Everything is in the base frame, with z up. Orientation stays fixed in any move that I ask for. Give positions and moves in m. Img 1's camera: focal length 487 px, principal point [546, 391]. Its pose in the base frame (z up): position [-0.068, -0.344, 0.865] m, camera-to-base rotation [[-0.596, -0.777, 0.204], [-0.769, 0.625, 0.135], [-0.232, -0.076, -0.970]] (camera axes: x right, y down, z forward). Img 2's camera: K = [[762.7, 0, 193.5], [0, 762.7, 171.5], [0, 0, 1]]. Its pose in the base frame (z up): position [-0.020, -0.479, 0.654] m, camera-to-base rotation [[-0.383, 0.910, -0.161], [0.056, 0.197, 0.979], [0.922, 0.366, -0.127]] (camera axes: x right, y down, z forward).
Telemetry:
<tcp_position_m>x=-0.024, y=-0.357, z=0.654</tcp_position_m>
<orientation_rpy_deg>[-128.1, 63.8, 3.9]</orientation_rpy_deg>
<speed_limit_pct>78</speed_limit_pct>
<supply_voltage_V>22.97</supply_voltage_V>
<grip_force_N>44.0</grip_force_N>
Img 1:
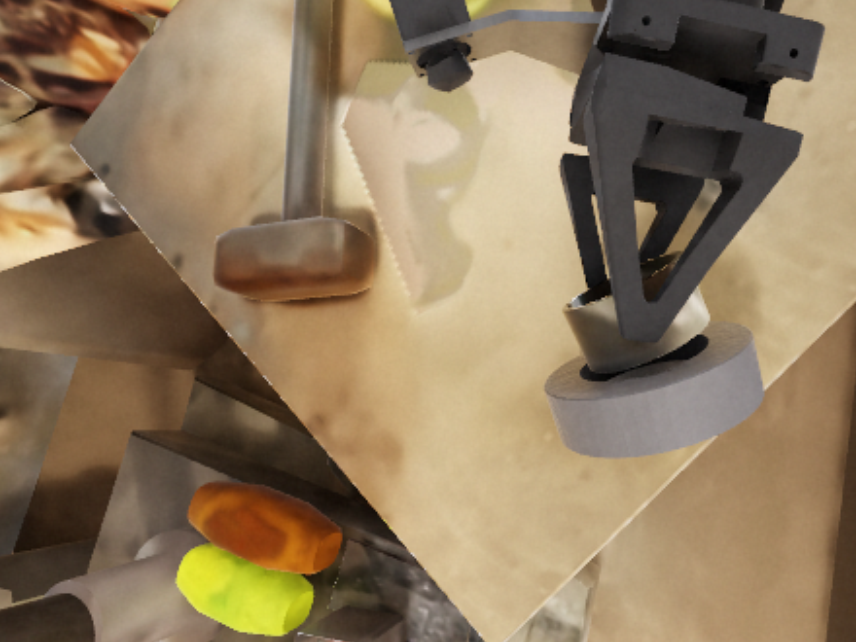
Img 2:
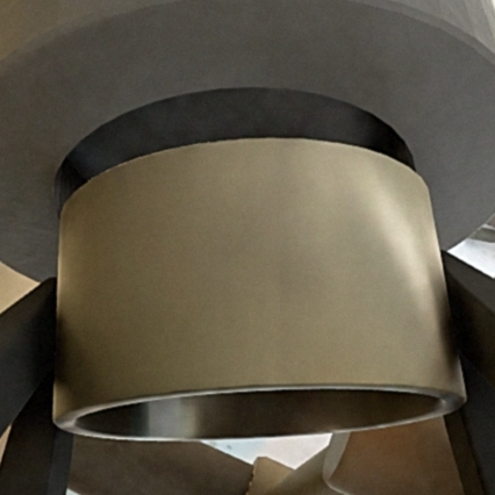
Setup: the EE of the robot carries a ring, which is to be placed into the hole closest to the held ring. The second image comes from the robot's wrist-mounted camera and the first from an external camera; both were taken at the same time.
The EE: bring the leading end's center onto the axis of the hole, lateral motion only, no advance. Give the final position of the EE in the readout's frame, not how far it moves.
x=-0.022, y=-0.354, z=0.653
